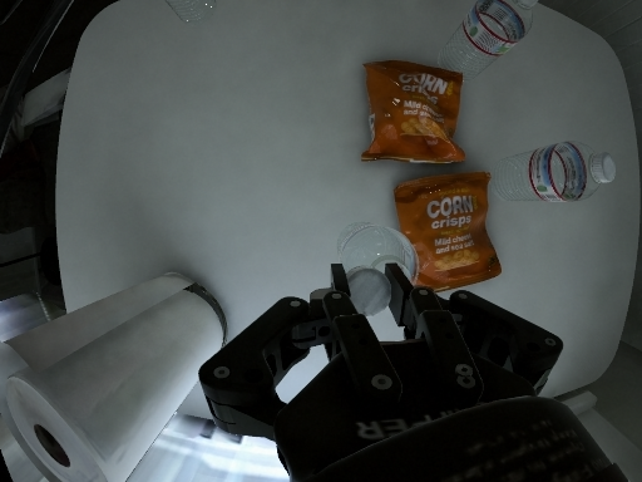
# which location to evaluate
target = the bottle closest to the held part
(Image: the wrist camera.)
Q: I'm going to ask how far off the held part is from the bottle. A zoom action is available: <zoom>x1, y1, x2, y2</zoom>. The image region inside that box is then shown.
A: <zoom>260, 190, 450, 380</zoom>
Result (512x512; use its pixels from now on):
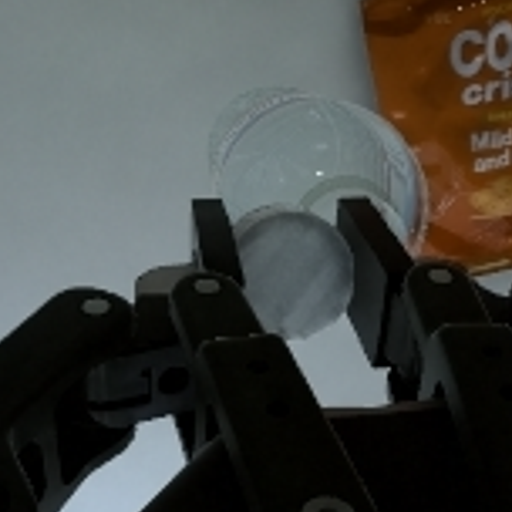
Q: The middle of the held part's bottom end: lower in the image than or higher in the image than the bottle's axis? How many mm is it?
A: Lower, 1.4 mm
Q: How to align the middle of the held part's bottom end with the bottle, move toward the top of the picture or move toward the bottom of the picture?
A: Up
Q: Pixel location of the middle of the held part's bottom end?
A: (279, 266)
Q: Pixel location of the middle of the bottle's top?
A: (346, 233)
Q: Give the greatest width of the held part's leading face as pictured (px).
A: 127 px
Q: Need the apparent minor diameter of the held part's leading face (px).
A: 122 px
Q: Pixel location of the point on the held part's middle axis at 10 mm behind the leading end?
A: (287, 275)
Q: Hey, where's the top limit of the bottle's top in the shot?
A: (349, 176)
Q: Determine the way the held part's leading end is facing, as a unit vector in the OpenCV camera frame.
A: [-0.03, -0.02, 1.00]
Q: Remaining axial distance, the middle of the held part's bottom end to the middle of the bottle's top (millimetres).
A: Can't tell exactly at this size: probably 12 to 34 mm. A closer look would settle it.
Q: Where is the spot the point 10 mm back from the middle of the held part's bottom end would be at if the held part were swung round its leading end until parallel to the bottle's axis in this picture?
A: (284, 279)
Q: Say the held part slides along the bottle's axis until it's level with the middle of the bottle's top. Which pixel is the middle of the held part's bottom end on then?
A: (267, 239)
